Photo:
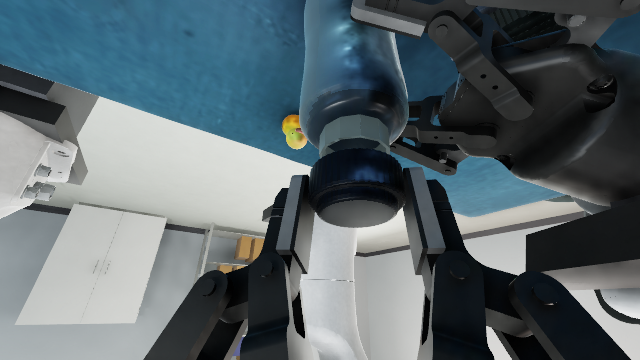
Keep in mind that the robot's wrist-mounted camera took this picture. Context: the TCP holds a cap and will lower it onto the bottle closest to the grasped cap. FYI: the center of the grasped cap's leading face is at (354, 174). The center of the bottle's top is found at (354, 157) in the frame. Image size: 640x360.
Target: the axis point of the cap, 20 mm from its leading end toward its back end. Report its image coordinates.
(356, 215)

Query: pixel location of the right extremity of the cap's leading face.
(401, 173)

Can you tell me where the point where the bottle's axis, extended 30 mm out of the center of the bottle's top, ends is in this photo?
(356, 213)

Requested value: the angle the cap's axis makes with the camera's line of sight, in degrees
59 degrees

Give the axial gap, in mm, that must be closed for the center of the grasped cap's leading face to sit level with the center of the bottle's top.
13.4 mm

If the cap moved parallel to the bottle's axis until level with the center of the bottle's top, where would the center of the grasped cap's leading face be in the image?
(353, 150)

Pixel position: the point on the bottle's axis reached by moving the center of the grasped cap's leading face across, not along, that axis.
(355, 180)

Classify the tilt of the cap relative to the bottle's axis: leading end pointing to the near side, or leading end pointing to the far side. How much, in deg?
far side, 4 degrees

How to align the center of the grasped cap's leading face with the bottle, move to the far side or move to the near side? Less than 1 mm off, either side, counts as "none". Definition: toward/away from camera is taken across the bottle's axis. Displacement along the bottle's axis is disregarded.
far side

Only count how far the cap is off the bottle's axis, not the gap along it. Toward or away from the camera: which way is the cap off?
Toward the camera

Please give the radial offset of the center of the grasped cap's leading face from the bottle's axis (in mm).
6.4 mm
